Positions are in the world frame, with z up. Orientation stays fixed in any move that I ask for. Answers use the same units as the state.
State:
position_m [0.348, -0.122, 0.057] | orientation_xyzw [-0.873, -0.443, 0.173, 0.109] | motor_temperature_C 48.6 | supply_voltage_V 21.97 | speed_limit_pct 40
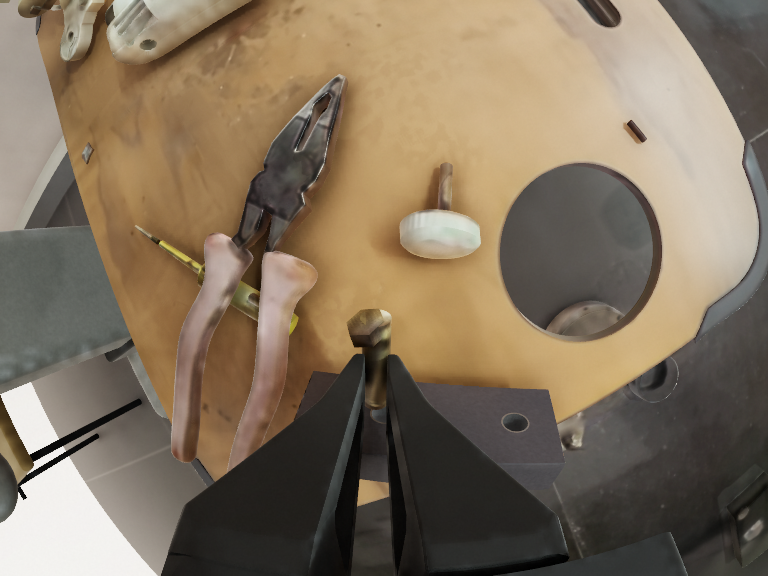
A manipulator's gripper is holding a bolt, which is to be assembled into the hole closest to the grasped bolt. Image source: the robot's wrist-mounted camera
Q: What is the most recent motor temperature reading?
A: 48.6 C
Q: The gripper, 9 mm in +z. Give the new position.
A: [0.348, -0.122, 0.066]
